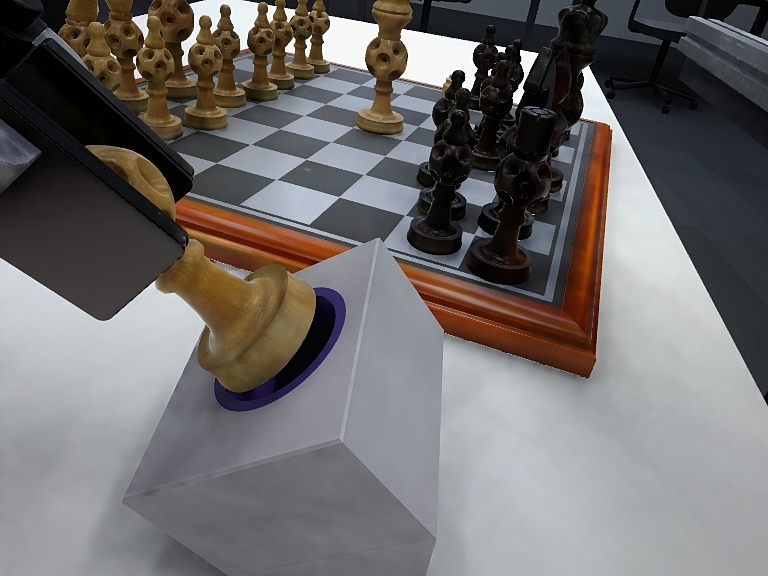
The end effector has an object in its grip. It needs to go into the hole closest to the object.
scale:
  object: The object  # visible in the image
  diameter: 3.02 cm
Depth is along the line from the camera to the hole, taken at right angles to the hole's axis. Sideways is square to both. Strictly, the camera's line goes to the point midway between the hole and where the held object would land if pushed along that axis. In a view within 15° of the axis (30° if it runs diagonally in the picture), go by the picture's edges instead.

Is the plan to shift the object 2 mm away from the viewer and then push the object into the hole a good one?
Not yet. Swing the object's rear end 9° to the right, pivoting on its leading end. Then make that move, and push it straight in.
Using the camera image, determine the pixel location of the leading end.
[270, 336]
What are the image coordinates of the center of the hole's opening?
[278, 344]
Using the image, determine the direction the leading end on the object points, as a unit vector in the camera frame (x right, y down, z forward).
[0.61, 0.58, 0.54]
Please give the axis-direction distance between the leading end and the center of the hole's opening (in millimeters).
4 mm
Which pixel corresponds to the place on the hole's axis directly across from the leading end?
[268, 333]
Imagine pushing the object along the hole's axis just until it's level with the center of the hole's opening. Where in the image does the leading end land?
[281, 348]
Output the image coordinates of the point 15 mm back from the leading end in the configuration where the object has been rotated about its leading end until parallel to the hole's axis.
[229, 292]
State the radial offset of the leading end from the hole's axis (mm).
2 mm
